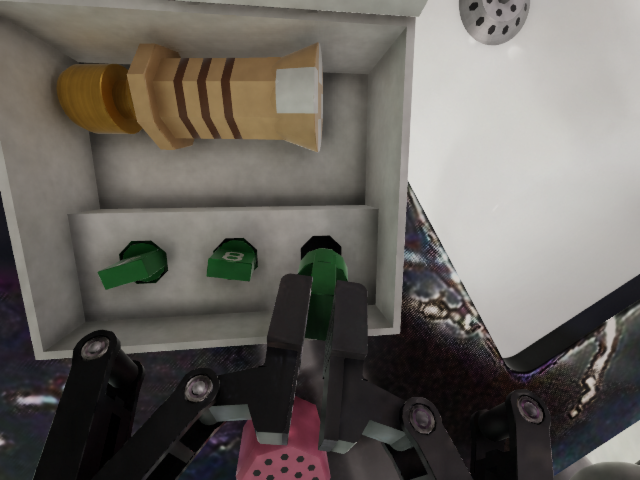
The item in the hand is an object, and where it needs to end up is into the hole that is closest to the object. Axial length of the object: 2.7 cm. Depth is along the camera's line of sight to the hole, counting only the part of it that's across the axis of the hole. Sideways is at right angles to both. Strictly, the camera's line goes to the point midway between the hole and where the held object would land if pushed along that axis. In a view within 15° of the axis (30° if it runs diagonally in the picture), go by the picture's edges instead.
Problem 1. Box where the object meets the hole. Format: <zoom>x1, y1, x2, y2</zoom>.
<zoom>260, 200, 400, 340</zoom>
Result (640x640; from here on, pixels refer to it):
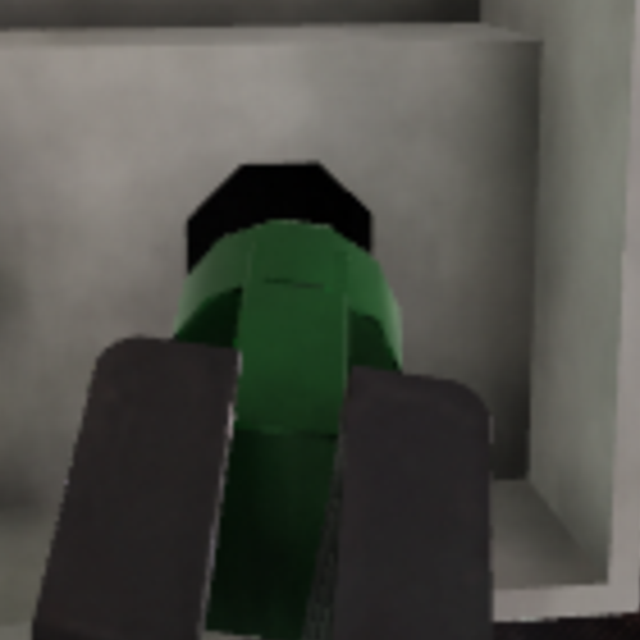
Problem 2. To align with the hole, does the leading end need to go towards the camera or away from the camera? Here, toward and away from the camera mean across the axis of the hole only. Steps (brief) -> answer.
Leading end at (289, 303), hole at (280, 256)
Gap along the axis ≈ 25.3 mm
Pushed straight in, it lands at (252, 228)
Its miss has a component of 37.4 px towards the camera
Scale that way ≈ 10.23 px/mm
Offset = 37.4 / 10.23 = 3.7 mm
Answer: away
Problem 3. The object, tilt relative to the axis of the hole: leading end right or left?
right
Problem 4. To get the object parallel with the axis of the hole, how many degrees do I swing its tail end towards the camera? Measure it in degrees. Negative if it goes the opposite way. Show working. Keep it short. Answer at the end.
Leading end at (289, 303)
20 mm back along its center line: (274, 465)
If it were straight, that would be at (335, 392)
The difference has a component of 41.9 px away from the camera
At about 15.09 px/mm, that's 41.9 / 15.09 = 2.8 mm
Its tail end leans asin(2.8 / 20) = 8° that way, so its leading end points towards the camera
Answer: 8
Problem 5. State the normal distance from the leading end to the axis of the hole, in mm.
3.8 mm
